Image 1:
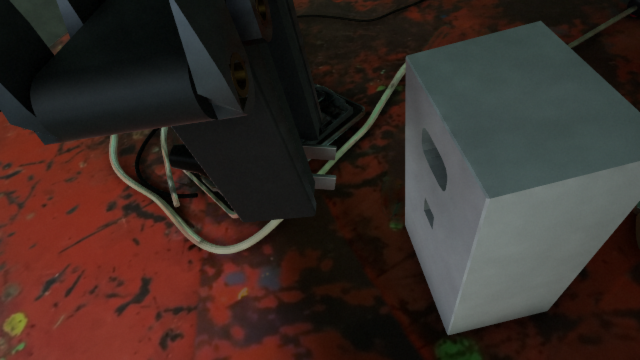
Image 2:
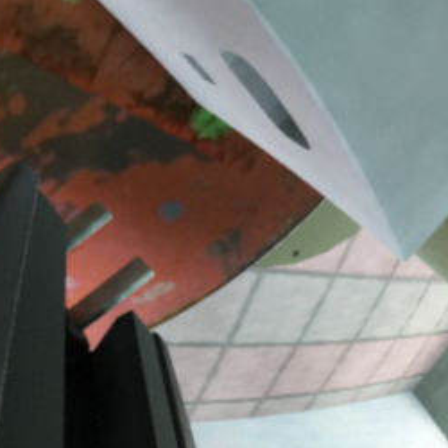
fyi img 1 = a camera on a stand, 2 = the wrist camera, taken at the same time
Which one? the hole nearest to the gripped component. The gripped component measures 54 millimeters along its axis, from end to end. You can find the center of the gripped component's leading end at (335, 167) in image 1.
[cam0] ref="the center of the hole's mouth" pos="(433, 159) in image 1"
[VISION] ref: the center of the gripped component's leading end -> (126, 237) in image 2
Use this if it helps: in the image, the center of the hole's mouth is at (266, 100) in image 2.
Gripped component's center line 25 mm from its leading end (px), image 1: (260, 162)
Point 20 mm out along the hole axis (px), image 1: (376, 173)
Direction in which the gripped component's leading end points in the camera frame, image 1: [1.00, 0.07, 0.02]
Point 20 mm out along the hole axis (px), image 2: (184, 179)
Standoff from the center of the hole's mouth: 33 mm
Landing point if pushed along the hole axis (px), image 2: (273, 96)
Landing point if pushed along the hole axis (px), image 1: (431, 143)

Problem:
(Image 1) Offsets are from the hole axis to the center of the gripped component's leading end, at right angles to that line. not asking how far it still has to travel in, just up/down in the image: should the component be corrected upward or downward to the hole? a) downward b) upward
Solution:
a

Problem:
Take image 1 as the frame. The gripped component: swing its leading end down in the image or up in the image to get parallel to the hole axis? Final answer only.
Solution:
Up

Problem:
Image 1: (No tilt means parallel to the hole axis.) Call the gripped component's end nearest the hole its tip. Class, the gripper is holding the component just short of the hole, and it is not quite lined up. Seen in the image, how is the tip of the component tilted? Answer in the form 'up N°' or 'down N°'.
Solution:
down 18°

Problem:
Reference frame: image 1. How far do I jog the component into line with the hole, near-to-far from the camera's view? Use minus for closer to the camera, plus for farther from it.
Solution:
+3 mm
